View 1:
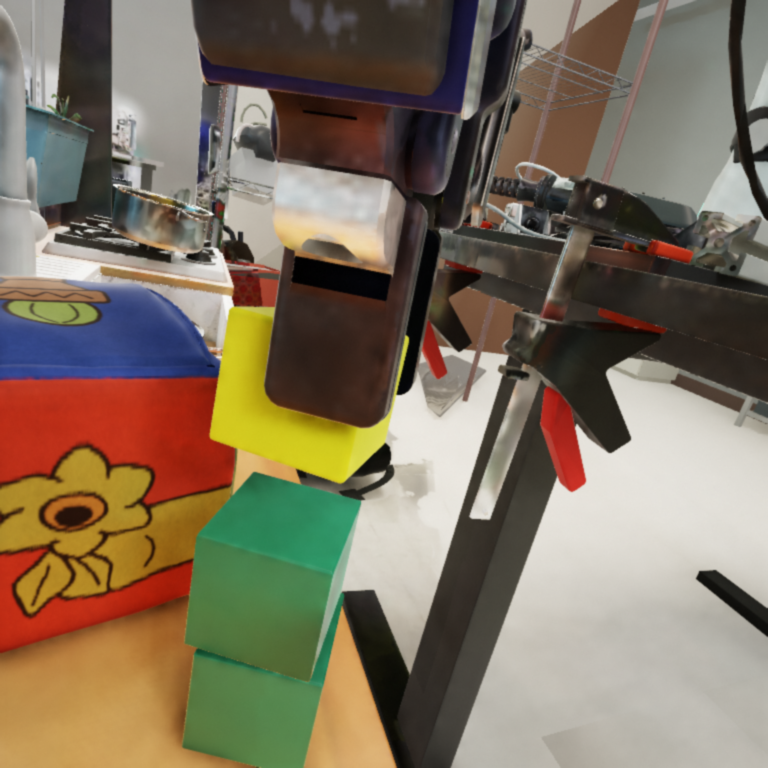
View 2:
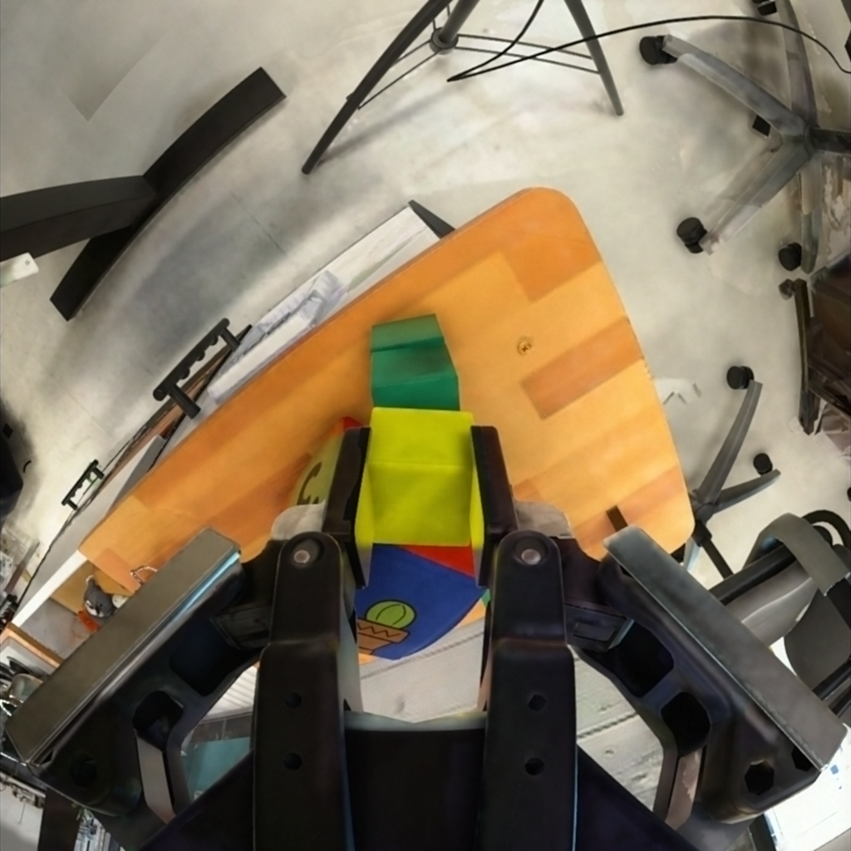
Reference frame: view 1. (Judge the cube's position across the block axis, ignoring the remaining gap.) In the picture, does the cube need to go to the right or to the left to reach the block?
It needs to go to the left.
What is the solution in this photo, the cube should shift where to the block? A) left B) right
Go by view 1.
A
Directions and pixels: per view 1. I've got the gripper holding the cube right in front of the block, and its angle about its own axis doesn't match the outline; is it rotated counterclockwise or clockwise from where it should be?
It's rotated 8° clockwise from where it should be.
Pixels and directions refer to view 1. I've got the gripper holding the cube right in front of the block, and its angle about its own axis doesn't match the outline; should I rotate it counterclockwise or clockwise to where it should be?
Rotate it 8° counterclockwise.
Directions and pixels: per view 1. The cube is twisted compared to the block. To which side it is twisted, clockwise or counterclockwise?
Clockwise
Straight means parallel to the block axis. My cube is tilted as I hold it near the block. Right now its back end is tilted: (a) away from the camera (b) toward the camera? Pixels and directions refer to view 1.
a
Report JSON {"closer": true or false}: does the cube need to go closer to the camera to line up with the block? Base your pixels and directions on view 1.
{"closer": true}
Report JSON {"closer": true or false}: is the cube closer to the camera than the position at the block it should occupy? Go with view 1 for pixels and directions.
{"closer": false}
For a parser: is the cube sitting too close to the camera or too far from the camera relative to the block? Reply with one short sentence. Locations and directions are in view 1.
It is too far from the camera.
